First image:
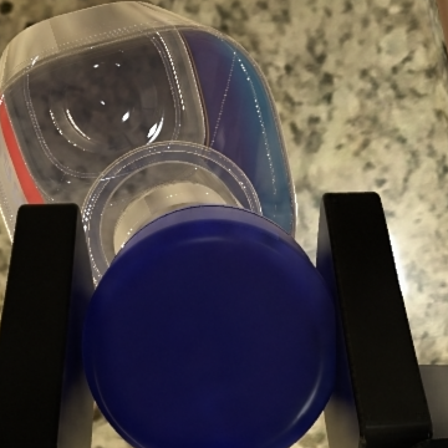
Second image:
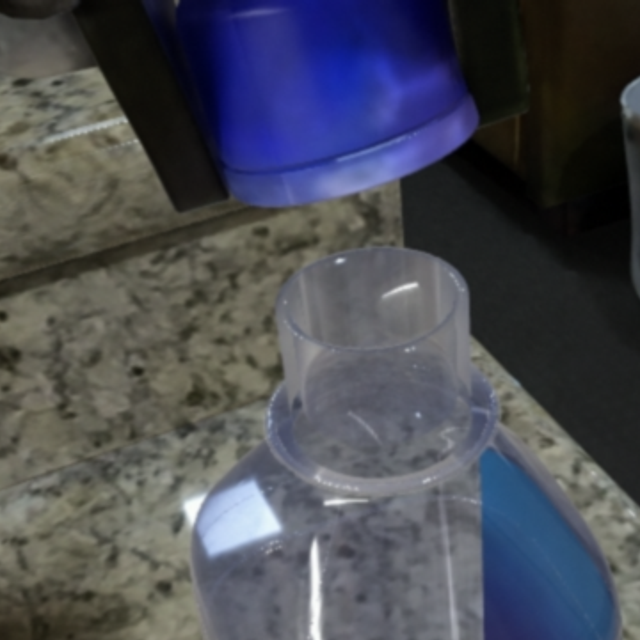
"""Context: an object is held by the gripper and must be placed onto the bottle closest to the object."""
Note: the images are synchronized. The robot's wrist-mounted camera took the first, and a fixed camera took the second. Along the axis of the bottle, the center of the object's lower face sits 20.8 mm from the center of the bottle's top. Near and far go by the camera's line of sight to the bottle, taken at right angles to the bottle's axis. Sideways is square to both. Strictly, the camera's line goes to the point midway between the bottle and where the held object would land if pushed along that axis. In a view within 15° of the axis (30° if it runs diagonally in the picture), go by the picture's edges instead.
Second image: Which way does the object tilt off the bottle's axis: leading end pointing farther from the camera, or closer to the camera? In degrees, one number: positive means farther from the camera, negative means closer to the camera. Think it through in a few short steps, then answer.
If it were straight, the object would be seen about 63° from end-on
It's seen about 74° from end-on
Its tail end leans 74 - 63 = 11° farther from the camera, so its leading end points closer to the camera
=> -11
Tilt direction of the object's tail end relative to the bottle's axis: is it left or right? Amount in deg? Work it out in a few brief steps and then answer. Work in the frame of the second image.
Leading end at [353, 153]
10 mm back along its center line: [329, 72]
If it were straight, that would be at [346, 74]
The difference has a component of 16.7 px left
At about 8.73 px/mm, that's 16.7 / 8.73 = 1.9 mm
Its tail end leans asin(1.9 / 10) = 11° that way, so its leading end points right
=> 11° left
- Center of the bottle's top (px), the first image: [191, 268]
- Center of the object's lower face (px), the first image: [212, 314]
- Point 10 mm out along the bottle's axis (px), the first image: [202, 289]
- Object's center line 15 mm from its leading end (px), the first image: [212, 338]
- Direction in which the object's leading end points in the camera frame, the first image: [-0.06, -0.17, 0.98]
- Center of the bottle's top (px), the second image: [371, 298]
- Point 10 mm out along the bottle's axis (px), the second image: [365, 232]
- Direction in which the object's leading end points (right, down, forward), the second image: [0.28, 0.85, 0.44]
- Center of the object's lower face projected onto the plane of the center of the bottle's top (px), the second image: [366, 297]
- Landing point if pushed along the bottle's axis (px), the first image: [187, 266]
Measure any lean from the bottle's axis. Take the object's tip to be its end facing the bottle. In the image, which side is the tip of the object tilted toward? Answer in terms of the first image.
Right
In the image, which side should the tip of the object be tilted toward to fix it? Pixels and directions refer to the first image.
Left
